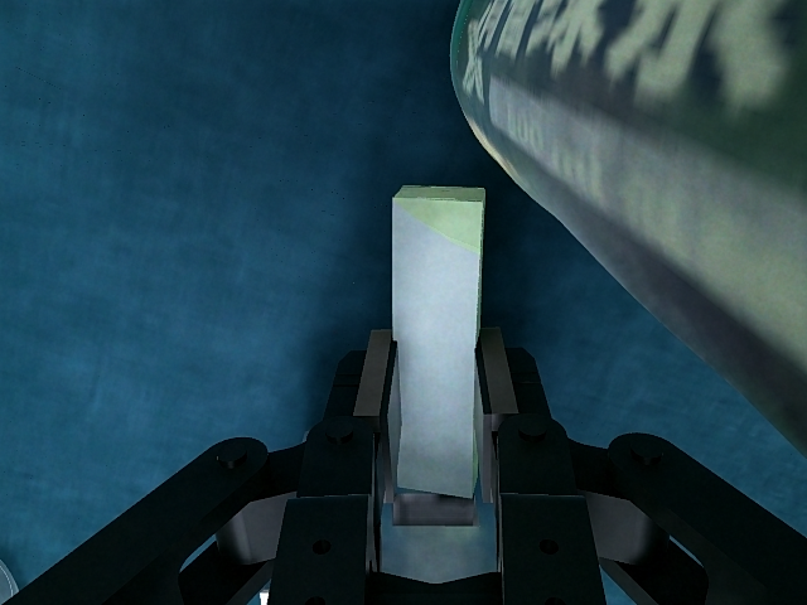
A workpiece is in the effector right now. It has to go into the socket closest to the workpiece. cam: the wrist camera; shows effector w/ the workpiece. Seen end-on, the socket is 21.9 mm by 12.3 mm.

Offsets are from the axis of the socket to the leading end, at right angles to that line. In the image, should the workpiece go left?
Yes

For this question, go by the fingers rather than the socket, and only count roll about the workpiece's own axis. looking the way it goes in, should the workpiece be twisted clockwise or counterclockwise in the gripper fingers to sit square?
counterclockwise

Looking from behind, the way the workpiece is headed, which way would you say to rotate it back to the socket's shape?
Counterclockwise.

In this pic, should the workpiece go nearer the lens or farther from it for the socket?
Nearer

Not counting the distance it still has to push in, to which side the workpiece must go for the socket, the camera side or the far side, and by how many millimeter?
To the camera side, 5.1 mm.
